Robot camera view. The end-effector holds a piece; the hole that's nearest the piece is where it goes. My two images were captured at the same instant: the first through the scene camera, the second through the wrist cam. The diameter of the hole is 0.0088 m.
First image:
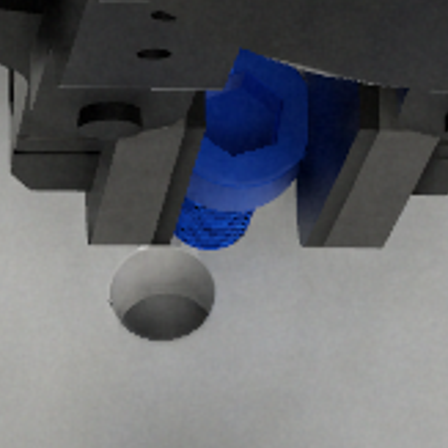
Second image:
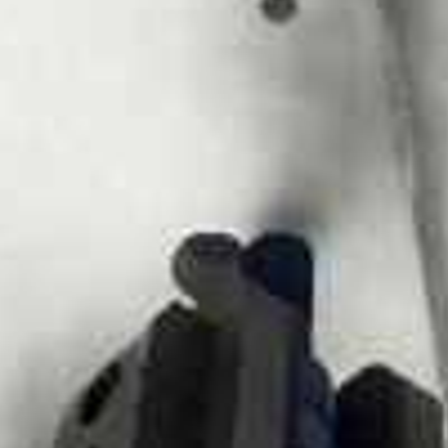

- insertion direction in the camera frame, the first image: [0.01, 0.43, 0.90]
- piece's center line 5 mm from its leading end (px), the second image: (276, 287)

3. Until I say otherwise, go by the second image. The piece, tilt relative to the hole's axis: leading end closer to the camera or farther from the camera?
closer
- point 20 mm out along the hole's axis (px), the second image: (201, 360)
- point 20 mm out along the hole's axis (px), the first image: (153, 187)
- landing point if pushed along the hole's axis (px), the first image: (206, 219)
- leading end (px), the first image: (205, 206)
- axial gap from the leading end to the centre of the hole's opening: 3 mm
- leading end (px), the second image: (277, 257)

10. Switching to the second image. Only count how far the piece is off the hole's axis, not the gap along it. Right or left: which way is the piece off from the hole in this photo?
It's off to the right.

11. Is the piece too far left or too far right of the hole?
right
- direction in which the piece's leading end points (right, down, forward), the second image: [0.08, -0.50, 0.86]
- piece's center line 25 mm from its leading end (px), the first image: (235, 123)
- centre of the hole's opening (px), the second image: (211, 268)

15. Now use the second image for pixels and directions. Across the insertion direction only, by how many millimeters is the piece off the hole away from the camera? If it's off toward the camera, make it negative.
-3 mm

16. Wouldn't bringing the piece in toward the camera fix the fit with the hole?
No
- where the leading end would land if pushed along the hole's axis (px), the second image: (277, 246)
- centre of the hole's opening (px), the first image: (162, 292)

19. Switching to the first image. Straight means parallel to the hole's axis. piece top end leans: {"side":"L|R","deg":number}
{"side":"R","deg":6.7}

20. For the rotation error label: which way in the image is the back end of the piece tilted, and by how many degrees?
Right, 6.7°
